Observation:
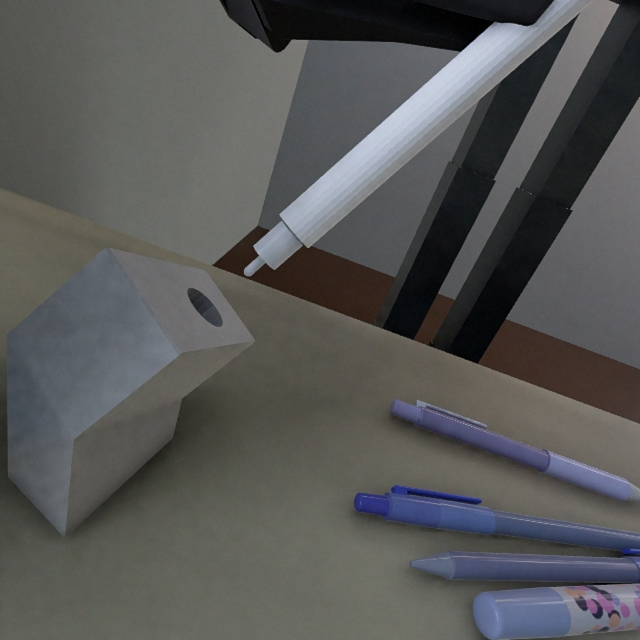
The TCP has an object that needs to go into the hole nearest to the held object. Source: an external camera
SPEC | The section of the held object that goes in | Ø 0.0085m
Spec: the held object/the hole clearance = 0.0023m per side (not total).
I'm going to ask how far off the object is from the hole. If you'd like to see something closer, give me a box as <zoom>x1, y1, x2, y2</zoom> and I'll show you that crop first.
<zoom>160, 170, 340, 350</zoom>
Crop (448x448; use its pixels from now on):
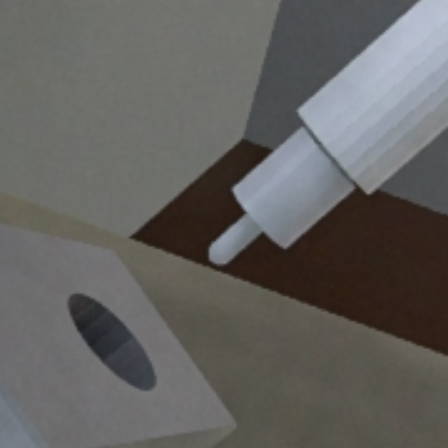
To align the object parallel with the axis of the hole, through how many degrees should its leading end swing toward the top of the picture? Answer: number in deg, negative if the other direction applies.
2
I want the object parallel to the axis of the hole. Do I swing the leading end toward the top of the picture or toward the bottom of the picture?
Up
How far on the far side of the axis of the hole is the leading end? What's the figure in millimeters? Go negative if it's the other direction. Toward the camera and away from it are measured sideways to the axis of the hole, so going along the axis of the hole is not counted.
4.1
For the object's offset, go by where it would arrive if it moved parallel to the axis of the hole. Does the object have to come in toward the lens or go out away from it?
in
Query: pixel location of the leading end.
x=211, y=260
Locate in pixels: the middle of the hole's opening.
x=113, y=341
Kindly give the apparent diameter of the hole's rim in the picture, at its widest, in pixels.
125 px
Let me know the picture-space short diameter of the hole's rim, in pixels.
42 px
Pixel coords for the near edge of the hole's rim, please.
x=96, y=355
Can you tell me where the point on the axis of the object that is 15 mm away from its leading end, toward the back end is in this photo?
x=313, y=171
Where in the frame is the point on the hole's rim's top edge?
x=71, y=293
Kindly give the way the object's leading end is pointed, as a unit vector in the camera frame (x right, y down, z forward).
[-0.76, 0.63, 0.14]
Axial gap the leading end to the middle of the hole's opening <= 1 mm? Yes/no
No
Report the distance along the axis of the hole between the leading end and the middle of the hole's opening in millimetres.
13.2 mm
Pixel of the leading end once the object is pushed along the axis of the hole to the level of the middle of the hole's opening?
x=122, y=333
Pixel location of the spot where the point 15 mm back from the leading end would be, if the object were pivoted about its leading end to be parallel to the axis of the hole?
x=316, y=175
